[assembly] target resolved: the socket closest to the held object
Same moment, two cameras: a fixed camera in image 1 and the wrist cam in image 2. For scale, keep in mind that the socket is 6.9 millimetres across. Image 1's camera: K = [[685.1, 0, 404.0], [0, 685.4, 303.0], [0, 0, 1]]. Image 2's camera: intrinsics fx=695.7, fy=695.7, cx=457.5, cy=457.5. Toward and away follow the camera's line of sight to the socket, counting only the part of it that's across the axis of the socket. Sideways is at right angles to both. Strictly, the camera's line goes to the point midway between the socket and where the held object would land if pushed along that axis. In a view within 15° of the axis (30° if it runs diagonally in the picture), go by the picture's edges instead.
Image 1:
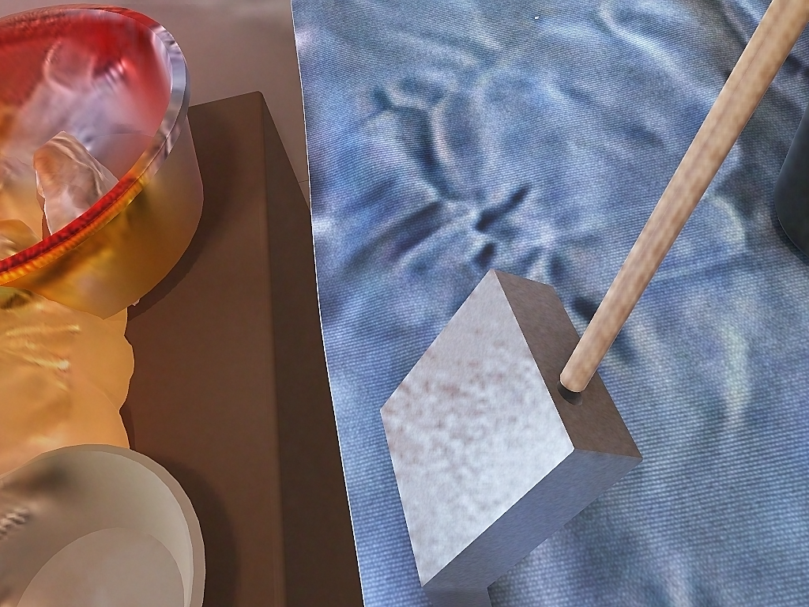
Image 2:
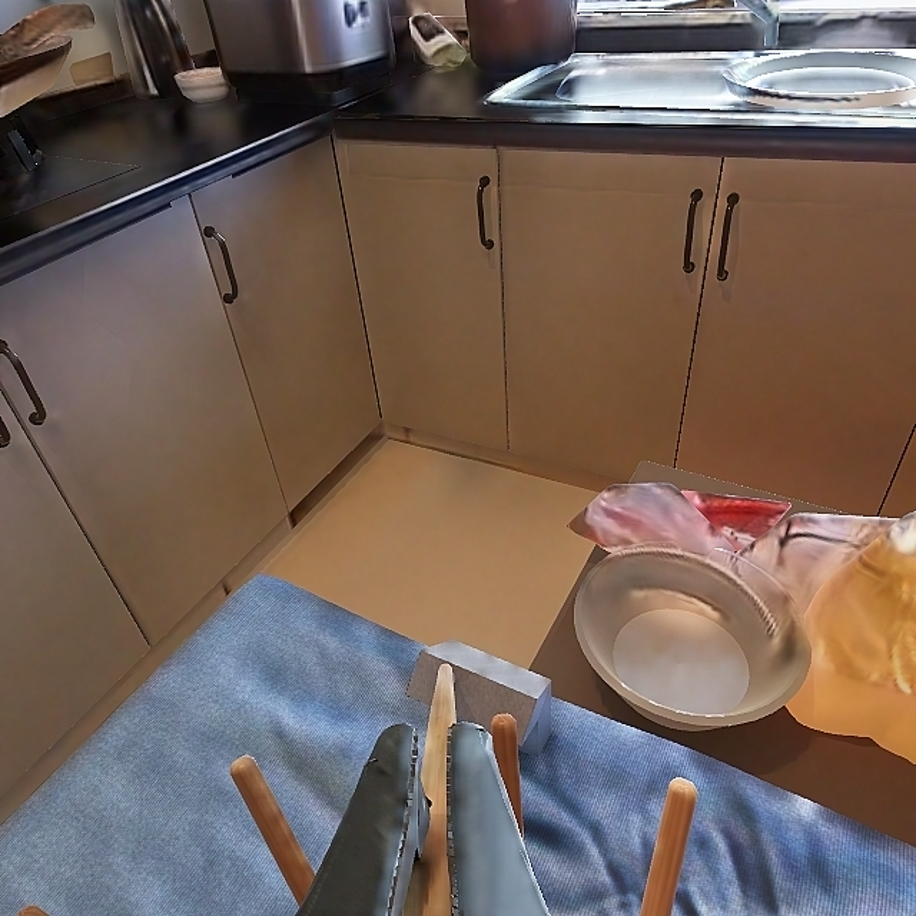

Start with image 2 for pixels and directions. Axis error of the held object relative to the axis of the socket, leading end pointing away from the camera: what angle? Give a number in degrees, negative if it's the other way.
12.1
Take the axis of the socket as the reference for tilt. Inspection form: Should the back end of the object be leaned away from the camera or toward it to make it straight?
The back end should be leaned 12.1° away from the camera.
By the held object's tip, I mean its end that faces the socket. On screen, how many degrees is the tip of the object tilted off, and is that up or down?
6.2°, up
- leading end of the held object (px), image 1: (569, 386)
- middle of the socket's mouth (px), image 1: (569, 392)
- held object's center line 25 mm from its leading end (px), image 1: (628, 287)
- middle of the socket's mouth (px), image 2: (447, 678)
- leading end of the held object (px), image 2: (445, 670)
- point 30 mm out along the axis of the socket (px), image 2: (429, 687)
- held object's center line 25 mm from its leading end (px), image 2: (445, 678)
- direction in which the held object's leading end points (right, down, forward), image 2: [-0.01, 0.18, 0.98]
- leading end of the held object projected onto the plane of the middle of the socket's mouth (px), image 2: (447, 669)
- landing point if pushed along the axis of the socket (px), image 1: (560, 395)
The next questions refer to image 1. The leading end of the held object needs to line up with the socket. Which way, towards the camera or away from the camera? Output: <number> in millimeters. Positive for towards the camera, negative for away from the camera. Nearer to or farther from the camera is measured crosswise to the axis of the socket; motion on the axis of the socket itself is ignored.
-4
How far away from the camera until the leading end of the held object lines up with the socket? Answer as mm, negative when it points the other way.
4
